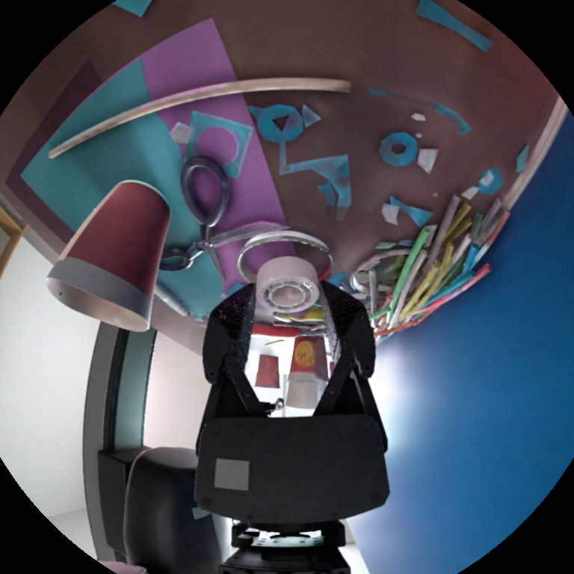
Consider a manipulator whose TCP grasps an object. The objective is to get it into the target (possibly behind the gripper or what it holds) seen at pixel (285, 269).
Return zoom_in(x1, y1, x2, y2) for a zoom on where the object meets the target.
zoom_in(170, 190, 340, 360)
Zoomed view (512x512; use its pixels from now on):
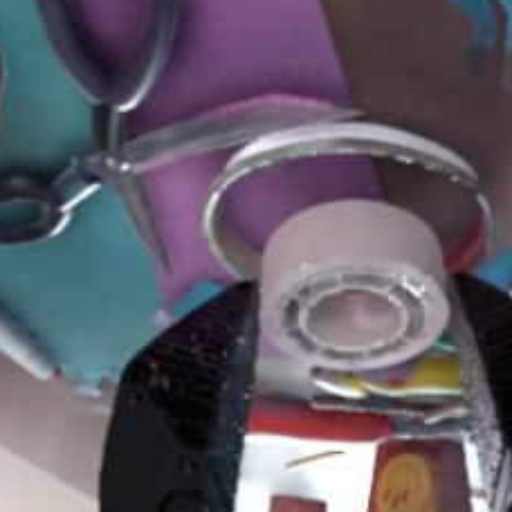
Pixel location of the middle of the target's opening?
[349, 240]
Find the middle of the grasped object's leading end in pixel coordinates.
[352, 263]
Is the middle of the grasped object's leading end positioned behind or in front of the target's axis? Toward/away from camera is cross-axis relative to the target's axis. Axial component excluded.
behind
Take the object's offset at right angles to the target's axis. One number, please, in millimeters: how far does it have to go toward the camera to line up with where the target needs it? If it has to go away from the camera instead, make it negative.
+4 mm
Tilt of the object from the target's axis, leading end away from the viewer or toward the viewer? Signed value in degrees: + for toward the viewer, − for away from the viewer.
-11
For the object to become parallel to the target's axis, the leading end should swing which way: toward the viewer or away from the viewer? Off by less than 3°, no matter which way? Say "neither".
toward
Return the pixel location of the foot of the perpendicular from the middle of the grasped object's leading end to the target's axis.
[348, 256]
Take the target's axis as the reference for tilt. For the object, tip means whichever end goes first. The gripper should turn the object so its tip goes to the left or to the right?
So the tip goes to the right.
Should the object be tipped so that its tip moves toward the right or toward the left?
Its tip should move toward the right.
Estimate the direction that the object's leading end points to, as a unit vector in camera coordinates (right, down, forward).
[-0.02, -0.78, 0.63]
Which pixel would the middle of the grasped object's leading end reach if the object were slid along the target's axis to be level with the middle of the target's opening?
[353, 247]
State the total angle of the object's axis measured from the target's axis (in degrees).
11°
